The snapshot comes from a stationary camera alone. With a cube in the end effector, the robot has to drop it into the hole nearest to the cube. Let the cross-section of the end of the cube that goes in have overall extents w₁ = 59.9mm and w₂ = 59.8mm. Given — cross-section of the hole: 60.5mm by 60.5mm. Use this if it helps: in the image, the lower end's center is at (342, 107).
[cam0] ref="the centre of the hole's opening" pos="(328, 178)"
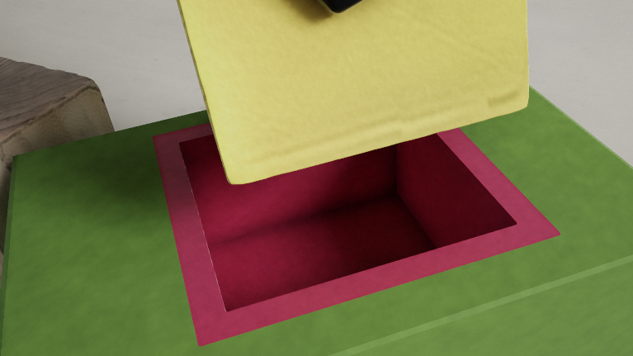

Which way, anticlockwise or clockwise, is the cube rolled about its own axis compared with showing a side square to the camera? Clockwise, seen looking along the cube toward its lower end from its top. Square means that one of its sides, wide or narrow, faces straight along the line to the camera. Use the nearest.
Anticlockwise

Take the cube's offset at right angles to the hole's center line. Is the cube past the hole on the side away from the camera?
Yes

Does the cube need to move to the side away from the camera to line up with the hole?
No

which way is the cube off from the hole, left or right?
right

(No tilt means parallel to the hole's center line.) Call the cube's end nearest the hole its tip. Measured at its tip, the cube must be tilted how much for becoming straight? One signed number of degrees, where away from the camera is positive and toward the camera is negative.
+14°

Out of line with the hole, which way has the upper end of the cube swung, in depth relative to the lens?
Away from the lens

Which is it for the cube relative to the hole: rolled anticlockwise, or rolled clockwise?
Clockwise

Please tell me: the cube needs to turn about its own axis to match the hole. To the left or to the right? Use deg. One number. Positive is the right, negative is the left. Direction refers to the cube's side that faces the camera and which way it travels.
2

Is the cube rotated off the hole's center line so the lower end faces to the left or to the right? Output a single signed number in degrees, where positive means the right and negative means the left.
5

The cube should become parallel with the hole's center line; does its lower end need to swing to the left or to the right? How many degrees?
Left, 5°

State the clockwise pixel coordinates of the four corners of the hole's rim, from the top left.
(177, 142), (396, 88), (518, 224), (226, 313)

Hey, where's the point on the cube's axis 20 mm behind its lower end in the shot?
(326, 18)

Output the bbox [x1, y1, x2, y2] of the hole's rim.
[177, 88, 518, 313]

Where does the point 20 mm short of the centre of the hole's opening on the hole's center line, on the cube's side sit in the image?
(320, 102)

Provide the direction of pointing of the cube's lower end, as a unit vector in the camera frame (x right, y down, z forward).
[0.18, 0.87, 0.45]

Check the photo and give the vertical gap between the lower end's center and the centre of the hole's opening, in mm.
12 mm
